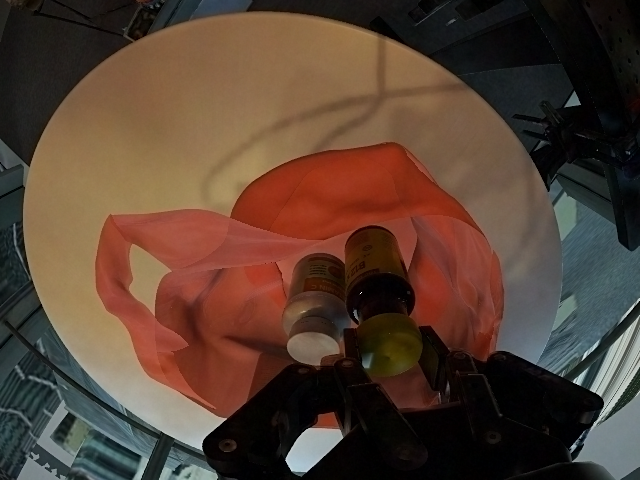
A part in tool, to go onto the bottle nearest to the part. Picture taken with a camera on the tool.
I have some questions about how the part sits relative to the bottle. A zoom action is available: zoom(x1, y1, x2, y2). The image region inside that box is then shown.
zoom(330, 250, 460, 380)
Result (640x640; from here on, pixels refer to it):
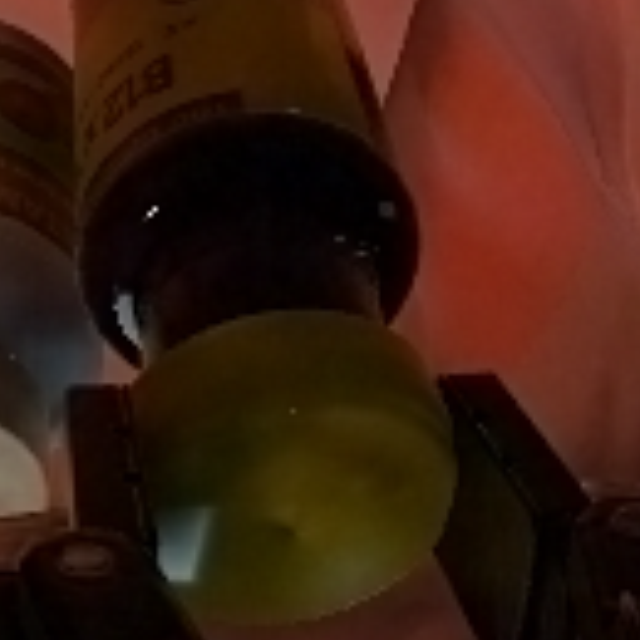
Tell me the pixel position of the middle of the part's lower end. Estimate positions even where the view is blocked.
(273, 435)
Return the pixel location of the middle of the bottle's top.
(271, 397)
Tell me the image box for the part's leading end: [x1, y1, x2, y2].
[106, 309, 436, 542]
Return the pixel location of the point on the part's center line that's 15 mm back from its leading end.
(294, 529)
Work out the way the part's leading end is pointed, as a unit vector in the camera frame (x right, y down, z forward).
[0.01, -0.45, 0.89]
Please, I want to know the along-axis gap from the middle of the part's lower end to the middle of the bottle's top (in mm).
13.0 mm
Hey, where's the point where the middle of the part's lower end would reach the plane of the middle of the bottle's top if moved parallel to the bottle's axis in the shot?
(262, 359)
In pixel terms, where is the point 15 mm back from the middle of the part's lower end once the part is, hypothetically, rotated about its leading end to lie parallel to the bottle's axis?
(287, 532)
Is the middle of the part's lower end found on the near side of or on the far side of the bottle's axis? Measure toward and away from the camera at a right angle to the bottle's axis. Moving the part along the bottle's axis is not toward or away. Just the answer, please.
Near side
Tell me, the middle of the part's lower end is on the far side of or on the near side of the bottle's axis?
Near side
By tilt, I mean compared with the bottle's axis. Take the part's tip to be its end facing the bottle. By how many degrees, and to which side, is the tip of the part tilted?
3.2° to the left
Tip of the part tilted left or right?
Left
